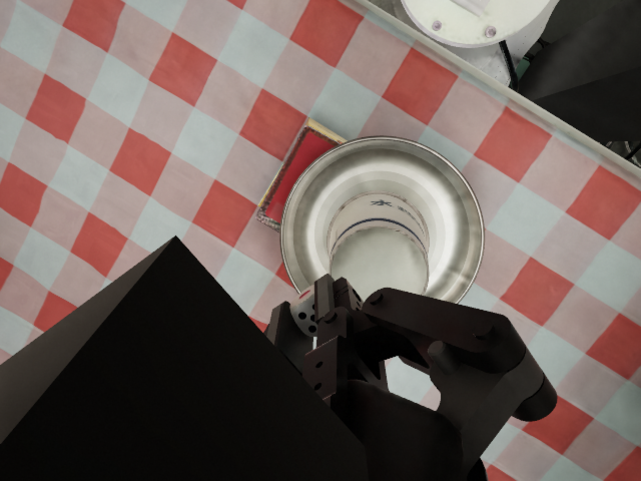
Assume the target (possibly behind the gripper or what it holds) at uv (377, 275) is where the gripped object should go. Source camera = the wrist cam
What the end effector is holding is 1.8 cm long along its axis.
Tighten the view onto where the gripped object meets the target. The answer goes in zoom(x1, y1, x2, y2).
zoom(210, 140, 530, 460)
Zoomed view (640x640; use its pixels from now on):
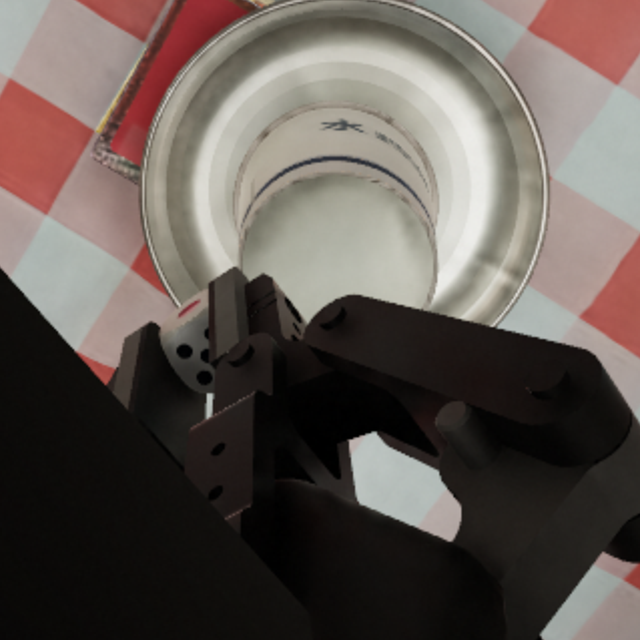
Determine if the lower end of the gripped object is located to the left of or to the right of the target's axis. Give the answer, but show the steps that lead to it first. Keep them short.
Leading end at (215, 324), target at (335, 269)
Gap along the axis ≈ 30.9 mm
Pushed straight in, it lands at (229, 286)
Its miss has a component of 101.9 px left
Scale that way ≈ 3.78 px/mm
Offset = 101.9 / 3.78 = 27.0 mm
Answer: Left
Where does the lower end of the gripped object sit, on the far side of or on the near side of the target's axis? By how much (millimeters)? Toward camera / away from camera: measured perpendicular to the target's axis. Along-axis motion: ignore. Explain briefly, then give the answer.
Leading end at (215, 324), target at (335, 269)
Gap along the axis ≈ 30.9 mm
Pushed straight in, it lands at (229, 286)
Its miss has a component of 35.9 px to the far side
Scale that way ≈ 3.63 px/mm
Offset = 35.9 / 3.63 = 9.9 mm
Answer: 9.9 mm to the far side
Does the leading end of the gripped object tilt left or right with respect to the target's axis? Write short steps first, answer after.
Leading end at (215, 324)
10 mm back along its center line: (211, 341)
If it were straight, that would be at (209, 339)
The difference has a component of 2.1 px right
At about 4.46 px/mm, that's 2.1 / 4.46 = 0.5 mm
Its rear end leans asin(0.5 / 10) = 3° that way, so its leading end points left
Answer: Left
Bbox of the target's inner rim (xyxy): [242, 175, 433, 360]
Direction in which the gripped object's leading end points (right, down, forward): [0.08, -0.26, 0.96]
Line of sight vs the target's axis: 16°
